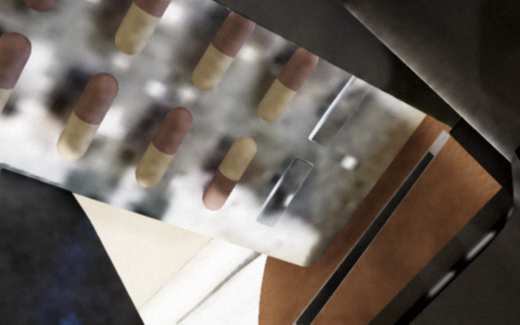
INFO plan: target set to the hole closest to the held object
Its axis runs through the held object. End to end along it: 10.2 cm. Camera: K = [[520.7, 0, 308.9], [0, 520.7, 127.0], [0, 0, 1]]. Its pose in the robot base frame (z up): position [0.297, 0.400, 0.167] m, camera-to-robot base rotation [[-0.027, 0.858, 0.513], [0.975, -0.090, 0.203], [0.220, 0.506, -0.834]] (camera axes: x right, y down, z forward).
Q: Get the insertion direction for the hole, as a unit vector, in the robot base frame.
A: [0.56, 0.83, 0.00]
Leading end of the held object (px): (374, 183)
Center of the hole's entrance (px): (362, 248)
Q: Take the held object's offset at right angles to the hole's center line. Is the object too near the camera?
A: No
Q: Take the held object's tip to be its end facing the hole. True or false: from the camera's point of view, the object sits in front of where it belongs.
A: False
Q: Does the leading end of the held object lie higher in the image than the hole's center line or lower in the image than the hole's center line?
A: Higher
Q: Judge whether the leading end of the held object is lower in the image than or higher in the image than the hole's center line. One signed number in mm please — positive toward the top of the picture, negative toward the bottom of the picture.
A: 17
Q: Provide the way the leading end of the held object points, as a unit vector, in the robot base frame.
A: [0.57, 0.82, -0.07]
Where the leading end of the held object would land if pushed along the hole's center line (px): (380, 186)
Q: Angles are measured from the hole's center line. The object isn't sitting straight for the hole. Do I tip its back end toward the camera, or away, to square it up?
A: Away
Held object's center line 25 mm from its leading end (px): (300, 148)
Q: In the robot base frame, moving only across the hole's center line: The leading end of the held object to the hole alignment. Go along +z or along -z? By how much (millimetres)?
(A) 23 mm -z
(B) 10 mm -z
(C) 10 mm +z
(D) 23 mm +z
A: C
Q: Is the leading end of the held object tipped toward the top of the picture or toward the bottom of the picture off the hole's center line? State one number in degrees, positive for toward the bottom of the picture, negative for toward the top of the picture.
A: -1
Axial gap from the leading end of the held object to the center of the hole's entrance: 2 mm
